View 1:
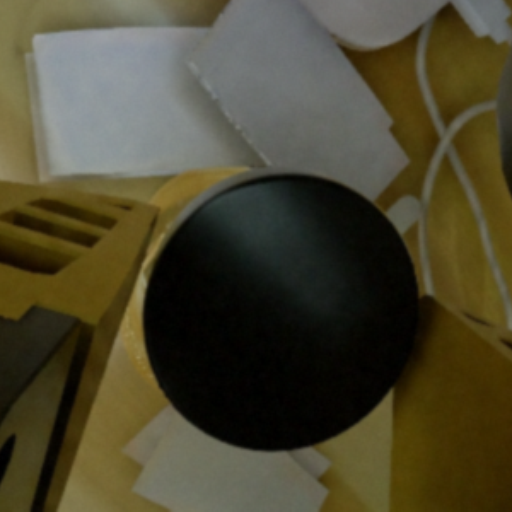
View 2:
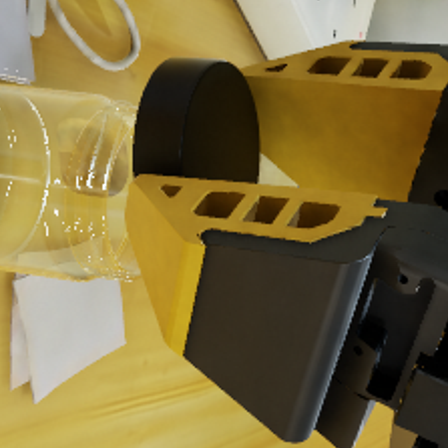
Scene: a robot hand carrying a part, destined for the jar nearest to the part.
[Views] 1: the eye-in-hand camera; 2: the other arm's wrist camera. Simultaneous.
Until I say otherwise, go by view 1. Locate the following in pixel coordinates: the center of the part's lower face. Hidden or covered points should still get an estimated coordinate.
[275, 293]
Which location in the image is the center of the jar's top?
[230, 316]
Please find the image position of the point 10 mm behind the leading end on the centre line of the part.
[283, 310]
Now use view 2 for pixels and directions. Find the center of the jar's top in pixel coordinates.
[144, 196]
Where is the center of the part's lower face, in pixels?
[174, 155]
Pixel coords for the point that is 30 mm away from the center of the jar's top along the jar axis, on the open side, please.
[252, 210]
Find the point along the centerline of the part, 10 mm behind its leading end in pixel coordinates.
[210, 158]
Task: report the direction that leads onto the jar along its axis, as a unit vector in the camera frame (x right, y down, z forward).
[-0.96, -0.15, 0.23]
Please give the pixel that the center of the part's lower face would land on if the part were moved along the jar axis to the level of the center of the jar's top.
[147, 151]
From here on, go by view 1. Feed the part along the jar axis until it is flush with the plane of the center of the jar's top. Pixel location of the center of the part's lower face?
[271, 280]
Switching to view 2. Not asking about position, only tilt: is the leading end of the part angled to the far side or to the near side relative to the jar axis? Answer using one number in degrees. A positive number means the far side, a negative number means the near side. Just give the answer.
2
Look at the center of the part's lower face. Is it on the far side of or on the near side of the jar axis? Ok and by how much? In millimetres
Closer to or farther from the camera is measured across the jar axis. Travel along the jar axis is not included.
near side, 1.0 mm
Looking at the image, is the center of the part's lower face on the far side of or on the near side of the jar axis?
near side
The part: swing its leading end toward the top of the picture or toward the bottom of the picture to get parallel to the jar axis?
up
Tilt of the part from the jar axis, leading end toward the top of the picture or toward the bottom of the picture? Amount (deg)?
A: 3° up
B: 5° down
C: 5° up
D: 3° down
D
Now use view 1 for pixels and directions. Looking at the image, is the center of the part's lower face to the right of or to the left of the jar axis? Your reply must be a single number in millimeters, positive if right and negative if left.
10.0
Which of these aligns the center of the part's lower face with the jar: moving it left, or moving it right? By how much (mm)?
left, 10.0 mm
